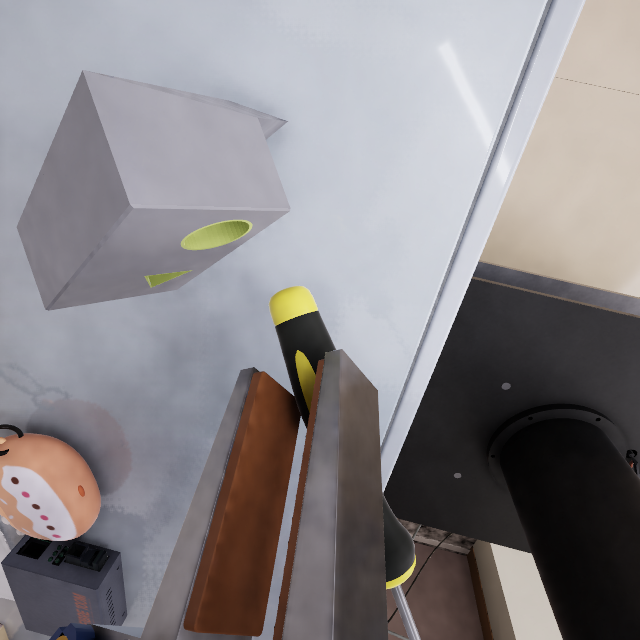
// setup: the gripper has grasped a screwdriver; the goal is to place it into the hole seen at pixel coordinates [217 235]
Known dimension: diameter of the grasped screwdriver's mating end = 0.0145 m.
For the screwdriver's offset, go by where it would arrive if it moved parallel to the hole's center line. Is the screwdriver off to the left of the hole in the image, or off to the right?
It's off to the right.
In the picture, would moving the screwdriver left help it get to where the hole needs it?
Yes
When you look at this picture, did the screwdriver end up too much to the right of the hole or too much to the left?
right
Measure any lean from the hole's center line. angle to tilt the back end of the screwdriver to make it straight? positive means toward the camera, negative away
-3°
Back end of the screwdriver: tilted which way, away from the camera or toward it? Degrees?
Toward the camera, 3°
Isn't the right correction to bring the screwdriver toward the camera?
Yes
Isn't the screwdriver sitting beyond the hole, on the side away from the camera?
Yes
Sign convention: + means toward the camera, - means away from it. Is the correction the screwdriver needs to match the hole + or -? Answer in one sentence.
The correction is +.
